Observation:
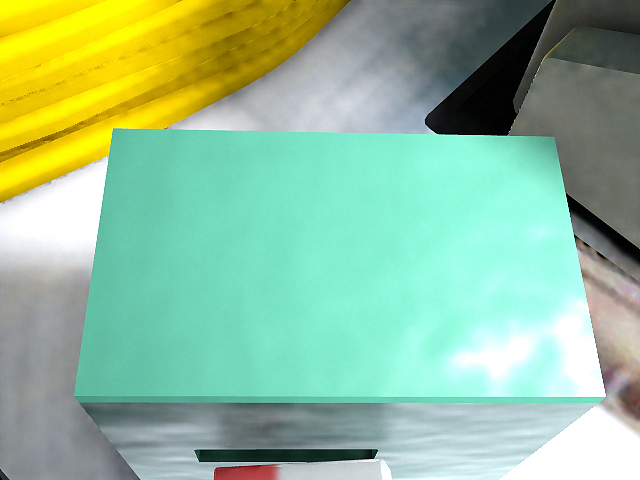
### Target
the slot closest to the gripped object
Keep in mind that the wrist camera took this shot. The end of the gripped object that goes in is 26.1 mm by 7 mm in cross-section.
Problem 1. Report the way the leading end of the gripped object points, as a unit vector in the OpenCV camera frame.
[0.00, -0.87, 0.49]

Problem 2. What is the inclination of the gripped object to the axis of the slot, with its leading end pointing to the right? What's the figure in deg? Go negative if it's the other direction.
1

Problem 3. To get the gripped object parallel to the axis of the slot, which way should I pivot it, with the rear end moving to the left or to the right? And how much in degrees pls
Right, 1 degree

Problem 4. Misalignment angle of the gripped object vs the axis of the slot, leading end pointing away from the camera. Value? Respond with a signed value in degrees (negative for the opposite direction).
1

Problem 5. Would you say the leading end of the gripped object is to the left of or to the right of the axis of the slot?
Right

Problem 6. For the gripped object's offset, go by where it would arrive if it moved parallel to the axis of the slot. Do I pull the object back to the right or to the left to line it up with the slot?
left

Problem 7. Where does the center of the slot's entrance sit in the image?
[286, 455]

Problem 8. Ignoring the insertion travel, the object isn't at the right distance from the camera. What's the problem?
It's too close to the camera.

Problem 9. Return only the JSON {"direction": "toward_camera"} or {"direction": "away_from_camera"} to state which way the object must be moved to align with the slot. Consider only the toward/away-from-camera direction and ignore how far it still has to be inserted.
{"direction": "away_from_camera"}

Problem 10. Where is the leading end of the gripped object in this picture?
[302, 467]

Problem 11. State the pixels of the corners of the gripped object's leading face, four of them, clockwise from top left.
[213, 466], [384, 457], [391, 468], [228, 476]

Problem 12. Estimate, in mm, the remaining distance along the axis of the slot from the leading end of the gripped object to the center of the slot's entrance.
2.8 mm

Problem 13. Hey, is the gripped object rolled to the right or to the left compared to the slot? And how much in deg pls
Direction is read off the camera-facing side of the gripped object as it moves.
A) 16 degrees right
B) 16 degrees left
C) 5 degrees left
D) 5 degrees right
B

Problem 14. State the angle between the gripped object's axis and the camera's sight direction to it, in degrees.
77 degrees

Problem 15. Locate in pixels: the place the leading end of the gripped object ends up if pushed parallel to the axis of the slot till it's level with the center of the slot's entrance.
[302, 448]
